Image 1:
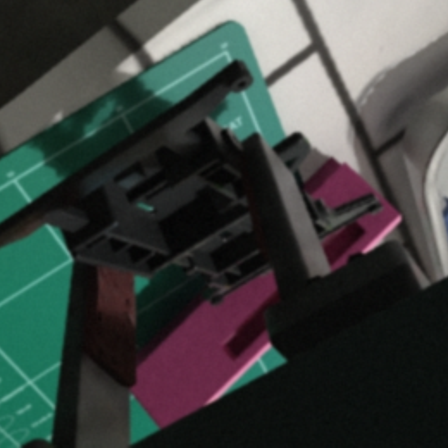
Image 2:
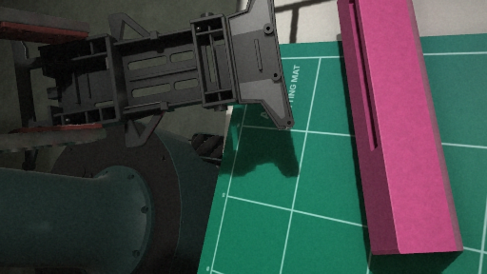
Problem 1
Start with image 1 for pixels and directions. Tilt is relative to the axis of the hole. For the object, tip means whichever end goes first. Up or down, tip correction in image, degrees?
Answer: Up 5°

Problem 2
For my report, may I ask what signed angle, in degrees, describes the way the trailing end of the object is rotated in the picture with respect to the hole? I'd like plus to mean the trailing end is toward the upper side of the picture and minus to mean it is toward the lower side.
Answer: +5°

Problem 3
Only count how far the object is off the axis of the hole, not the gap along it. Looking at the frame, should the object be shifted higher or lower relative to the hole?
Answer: Lower

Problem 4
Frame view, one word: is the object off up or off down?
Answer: up

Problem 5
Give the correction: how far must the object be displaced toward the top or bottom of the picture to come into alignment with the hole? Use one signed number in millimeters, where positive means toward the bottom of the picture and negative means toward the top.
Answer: +13 mm

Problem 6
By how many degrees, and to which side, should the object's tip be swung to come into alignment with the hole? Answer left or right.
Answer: 10 degrees, left

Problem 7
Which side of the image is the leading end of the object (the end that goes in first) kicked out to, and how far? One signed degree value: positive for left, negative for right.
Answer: -10°

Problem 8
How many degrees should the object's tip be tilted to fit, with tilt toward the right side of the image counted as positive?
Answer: -10°

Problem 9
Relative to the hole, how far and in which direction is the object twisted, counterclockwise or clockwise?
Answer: It's twisted 15° clockwise.

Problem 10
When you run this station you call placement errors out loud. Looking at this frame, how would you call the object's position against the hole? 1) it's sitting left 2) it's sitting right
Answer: 2

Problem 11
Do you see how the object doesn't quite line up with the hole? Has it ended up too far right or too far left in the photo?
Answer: It's ended up too far right.
